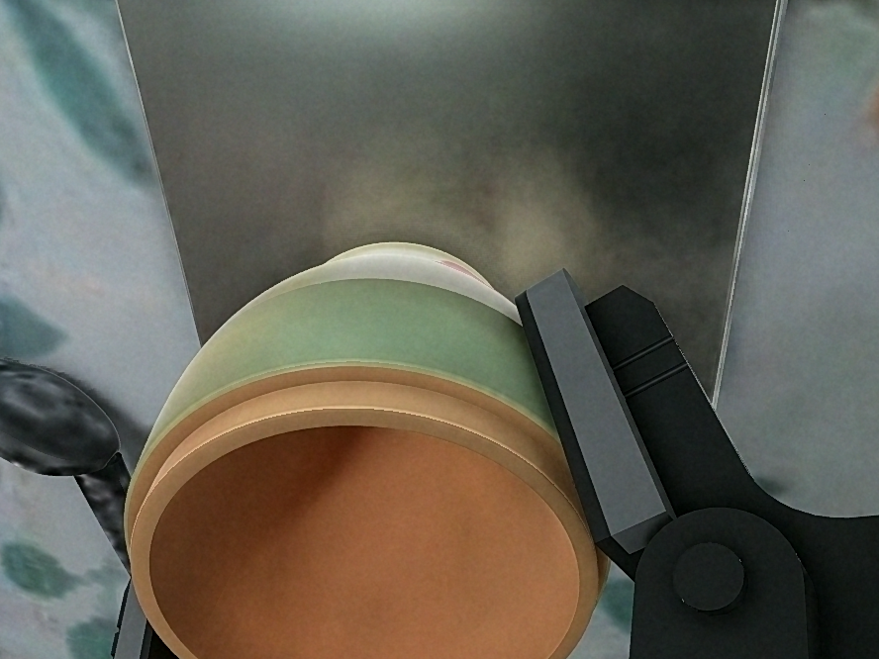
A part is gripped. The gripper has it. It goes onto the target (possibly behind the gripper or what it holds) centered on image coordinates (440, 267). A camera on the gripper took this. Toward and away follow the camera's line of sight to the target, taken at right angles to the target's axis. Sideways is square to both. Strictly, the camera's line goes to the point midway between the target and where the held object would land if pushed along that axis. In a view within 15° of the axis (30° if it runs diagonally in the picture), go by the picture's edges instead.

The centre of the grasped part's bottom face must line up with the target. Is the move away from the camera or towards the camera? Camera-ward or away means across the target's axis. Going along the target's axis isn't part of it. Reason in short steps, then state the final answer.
Leading end at (399, 347), target at (440, 267)
Gap along the axis ≈ 8.4 mm
Pushed straight on, it lands at (409, 327)
Its miss has a component of 67.6 px away from the camera
Scale that way ≈ 4.92 px/mm
Offset = 67.6 / 4.92 = 13.7 mm
=> towards
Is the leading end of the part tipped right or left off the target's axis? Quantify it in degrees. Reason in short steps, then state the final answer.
Leading end at (399, 347)
50 mm back along its center line: (371, 558)
If it were straight, that would be at (308, 545)
The difference has a component of 62.8 px right
At about 8.52 px/mm, that's 62.8 / 8.52 = 7.4 mm
Its back end leans asin(7.4 / 50) = 9° that way, so its leading end points left
=> 9° left
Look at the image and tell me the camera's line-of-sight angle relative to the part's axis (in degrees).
30
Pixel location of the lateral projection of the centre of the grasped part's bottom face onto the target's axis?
(432, 285)
